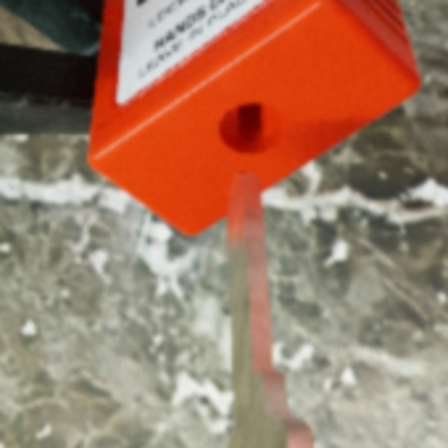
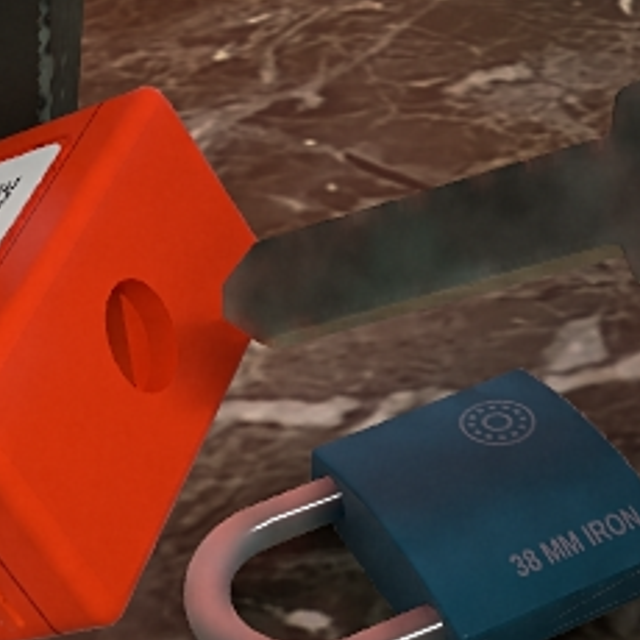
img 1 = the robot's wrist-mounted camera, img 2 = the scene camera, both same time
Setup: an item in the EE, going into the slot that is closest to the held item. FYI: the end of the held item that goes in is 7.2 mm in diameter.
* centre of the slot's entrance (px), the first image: (252, 128)
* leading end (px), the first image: (242, 179)
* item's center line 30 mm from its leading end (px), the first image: (254, 412)
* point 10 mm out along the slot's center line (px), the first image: (257, 187)
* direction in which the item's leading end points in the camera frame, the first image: [-0.06, -0.59, 0.81]
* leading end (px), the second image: (229, 305)
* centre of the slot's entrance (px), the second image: (141, 335)
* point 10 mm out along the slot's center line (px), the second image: (258, 302)
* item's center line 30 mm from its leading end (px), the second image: (639, 186)
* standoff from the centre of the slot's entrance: 8.7 mm
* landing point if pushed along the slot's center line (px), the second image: (128, 335)
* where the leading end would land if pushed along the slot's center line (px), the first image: (239, 129)
